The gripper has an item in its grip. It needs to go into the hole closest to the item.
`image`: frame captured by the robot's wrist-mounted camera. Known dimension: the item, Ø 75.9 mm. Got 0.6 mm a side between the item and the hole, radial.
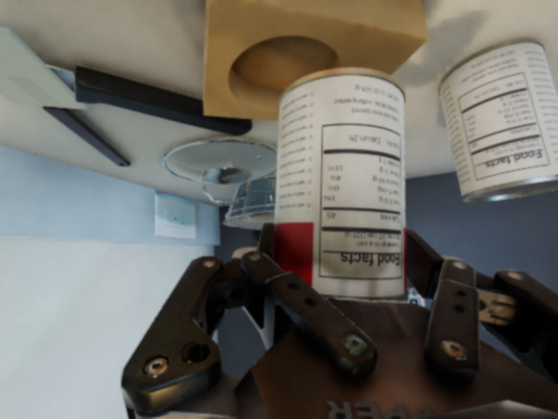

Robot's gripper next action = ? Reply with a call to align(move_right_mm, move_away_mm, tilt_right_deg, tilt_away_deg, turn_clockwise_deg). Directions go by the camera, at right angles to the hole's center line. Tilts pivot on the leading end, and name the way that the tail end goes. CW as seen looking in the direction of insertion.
align(-32.7, 6.6, 8, -3, 0)
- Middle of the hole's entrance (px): (284, 81)
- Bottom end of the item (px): (338, 106)
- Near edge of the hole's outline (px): (273, 37)
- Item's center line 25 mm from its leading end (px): (337, 144)
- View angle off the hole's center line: 54 degrees
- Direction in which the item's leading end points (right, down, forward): [0.04, -0.99, 0.11]
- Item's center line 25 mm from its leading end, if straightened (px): (343, 143)
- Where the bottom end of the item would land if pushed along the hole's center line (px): (332, 65)
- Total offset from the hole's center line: 33 mm
